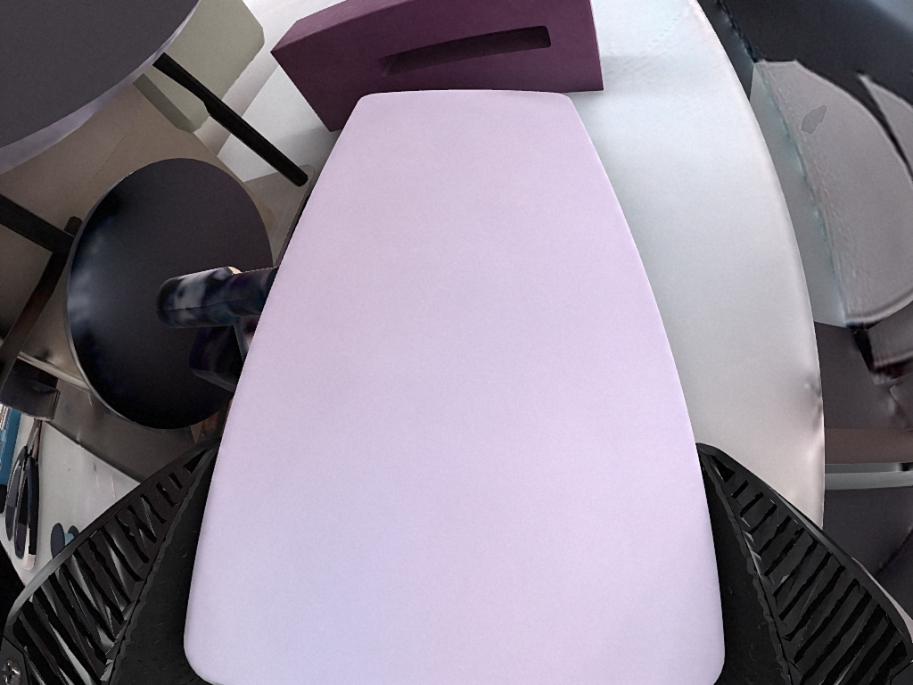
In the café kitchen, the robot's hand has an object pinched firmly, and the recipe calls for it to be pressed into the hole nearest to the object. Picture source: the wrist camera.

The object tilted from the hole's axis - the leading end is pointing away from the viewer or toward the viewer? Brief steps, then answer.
If it were straight, the object would be seen about 38° from end-on
It's seen about 22° from end-on
Its tail end leans 38 - 22 = 16° toward the viewer, so its leading end points away from the viewer
So: away

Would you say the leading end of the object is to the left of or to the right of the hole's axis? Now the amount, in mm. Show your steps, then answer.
Leading end at x=464, y=99, hole at x=457, y=50
Gap along the axis ≈ 35.3 mm
Pushed straight in, it lands at x=478, y=52
Its miss has a component of 20.6 px to the right
Scale that way ≈ 2.38 px/mm
Offset = 20.6 / 2.38 = 8.7 mm
So: right, 8.7 mm

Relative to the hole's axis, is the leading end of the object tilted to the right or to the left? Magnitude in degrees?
left, 4°

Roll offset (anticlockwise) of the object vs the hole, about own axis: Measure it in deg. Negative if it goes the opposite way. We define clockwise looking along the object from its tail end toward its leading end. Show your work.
Across its leading end, its midline runs from x=367, y=103 to x=562, y=102
Matched to the hole, that would run from x=374, y=126 to x=561, y=77
So it's rolled about 16° clockwise
So: -16
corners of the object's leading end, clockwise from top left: x=366, y=93, x=563, y=92, x=561, y=113, x=369, y=113
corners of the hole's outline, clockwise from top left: x=372, y=60, x=546, y=25, x=552, y=47, x=382, y=77
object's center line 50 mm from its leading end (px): x=463, y=166
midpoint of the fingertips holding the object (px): x=457, y=407
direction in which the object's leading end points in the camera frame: [0.02, -0.81, 0.59]
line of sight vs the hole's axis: 32°
